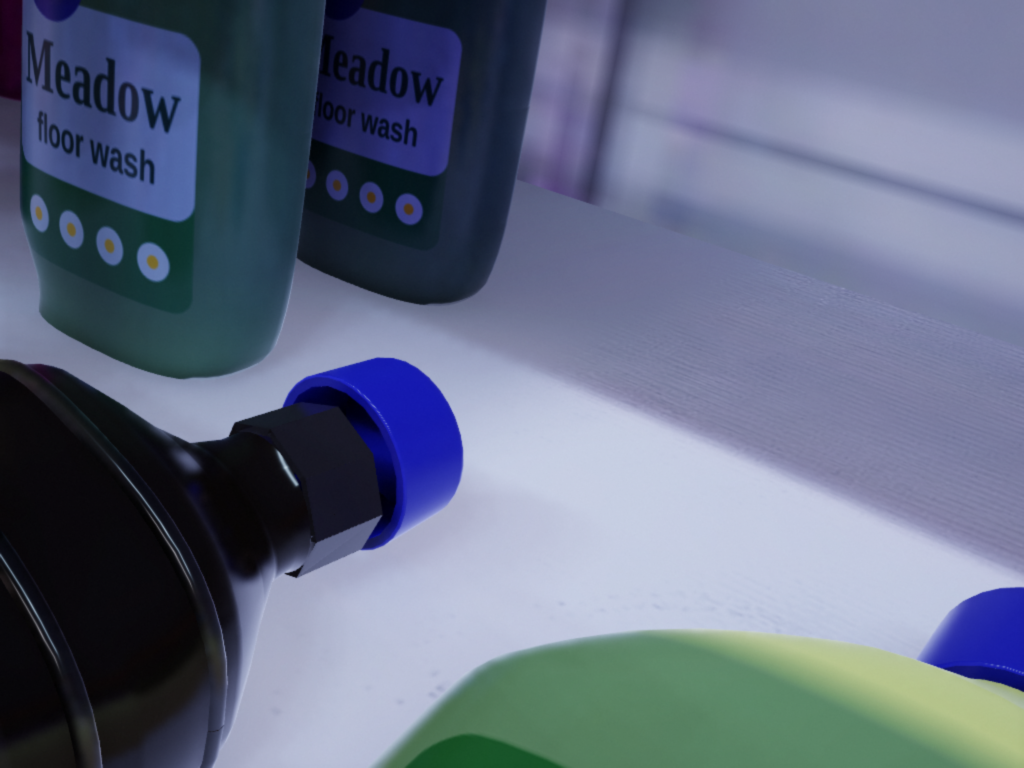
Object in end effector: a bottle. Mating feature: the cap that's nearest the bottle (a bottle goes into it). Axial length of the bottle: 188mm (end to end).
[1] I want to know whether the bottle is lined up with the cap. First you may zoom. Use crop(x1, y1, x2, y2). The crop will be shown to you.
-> crop(0, 130, 560, 690)
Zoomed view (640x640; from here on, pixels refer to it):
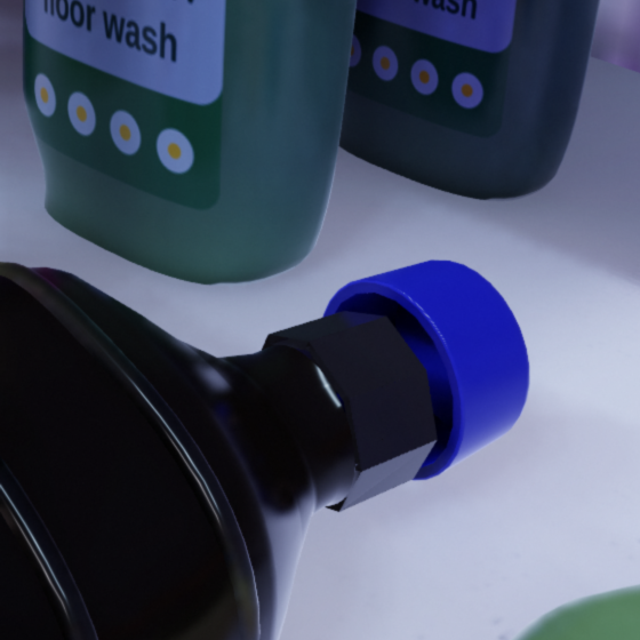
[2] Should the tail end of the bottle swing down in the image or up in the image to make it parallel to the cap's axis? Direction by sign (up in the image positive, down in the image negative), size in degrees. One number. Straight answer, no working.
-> -3
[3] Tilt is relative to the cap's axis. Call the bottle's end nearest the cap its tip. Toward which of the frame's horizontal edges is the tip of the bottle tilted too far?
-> Toward the bottom edge
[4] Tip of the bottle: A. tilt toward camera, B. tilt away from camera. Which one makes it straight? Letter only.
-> B
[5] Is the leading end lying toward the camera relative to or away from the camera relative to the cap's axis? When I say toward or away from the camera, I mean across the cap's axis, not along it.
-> toward
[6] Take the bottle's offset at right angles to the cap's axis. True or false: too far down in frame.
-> True
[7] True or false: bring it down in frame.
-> False
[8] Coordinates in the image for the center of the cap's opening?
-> (386, 382)
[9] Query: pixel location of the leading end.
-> (379, 394)
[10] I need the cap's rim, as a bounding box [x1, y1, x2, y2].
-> [325, 292, 452, 469]
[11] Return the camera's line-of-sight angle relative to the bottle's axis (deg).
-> 57
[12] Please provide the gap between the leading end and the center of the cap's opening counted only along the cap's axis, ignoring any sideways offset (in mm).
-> 3.8
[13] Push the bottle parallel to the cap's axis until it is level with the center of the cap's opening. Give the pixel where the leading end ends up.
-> (397, 386)
